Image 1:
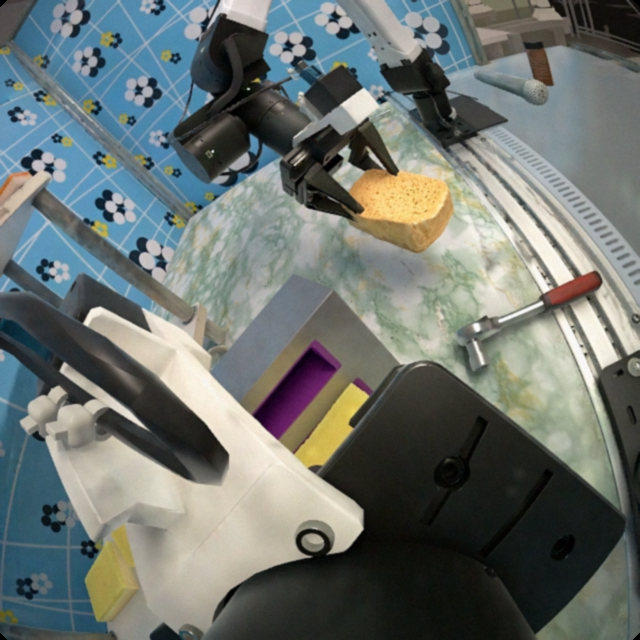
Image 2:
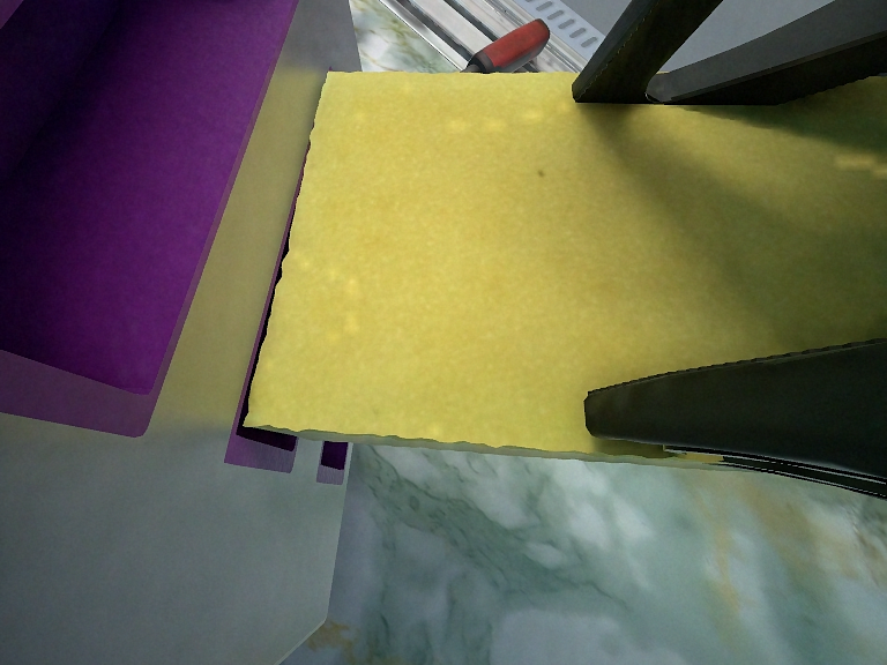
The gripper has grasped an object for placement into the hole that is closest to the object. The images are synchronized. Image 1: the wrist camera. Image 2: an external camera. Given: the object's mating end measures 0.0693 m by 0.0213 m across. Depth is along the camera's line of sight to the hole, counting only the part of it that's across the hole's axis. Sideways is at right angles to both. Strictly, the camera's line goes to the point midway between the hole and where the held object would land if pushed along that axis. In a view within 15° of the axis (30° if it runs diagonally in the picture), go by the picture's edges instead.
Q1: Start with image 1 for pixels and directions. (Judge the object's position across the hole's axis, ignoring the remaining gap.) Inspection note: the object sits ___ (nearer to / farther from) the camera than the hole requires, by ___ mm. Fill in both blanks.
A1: Nearer to, 2.2 mm
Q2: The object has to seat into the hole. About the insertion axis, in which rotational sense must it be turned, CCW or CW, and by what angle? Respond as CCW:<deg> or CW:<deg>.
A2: CW:3
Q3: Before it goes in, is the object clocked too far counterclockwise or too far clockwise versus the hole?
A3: counterclockwise
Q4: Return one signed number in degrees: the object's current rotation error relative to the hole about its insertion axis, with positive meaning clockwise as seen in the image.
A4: -3
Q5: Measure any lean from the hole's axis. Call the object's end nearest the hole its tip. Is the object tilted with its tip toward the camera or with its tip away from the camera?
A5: It's tilted 2° with its tip away from the camera.
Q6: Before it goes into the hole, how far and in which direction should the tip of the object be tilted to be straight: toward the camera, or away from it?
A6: 2° toward the camera
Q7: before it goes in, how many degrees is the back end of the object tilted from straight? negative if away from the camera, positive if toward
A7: +2°
